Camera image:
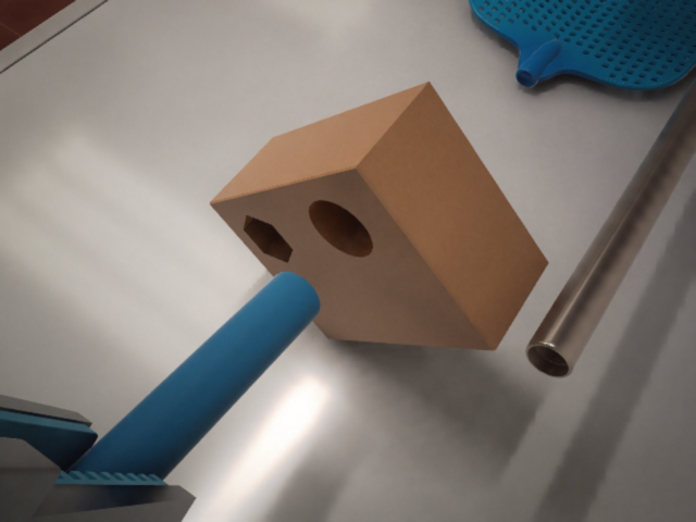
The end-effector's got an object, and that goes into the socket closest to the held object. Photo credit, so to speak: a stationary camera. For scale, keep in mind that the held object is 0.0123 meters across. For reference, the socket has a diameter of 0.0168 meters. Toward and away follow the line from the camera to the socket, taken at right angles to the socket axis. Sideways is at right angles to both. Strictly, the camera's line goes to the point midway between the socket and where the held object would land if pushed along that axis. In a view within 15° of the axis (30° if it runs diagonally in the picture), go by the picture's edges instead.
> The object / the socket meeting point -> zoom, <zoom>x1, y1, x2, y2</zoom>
<zoom>120, 160, 480, 520</zoom>
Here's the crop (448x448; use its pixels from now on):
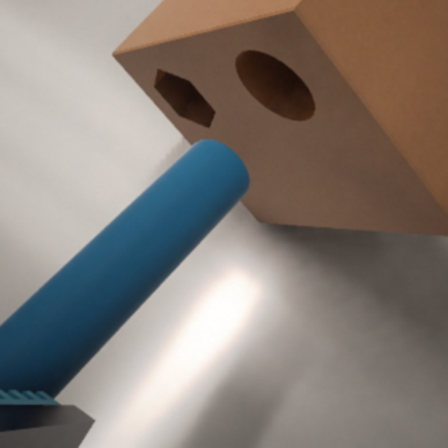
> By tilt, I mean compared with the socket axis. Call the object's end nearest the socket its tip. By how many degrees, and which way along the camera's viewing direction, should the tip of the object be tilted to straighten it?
14° toward the camera
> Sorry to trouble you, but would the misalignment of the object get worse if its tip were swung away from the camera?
Yes
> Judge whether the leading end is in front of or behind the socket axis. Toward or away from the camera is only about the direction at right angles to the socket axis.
Behind
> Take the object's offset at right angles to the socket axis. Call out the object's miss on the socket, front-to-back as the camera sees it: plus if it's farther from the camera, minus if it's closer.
+3.7 mm
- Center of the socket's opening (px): (274,86)
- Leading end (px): (221,168)
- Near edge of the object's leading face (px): (235,151)
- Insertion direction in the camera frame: [0.55, -0.70, 0.45]
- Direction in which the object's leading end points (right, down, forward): [0.52, -0.54, 0.66]
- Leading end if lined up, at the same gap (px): (218,155)
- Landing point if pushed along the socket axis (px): (276,100)
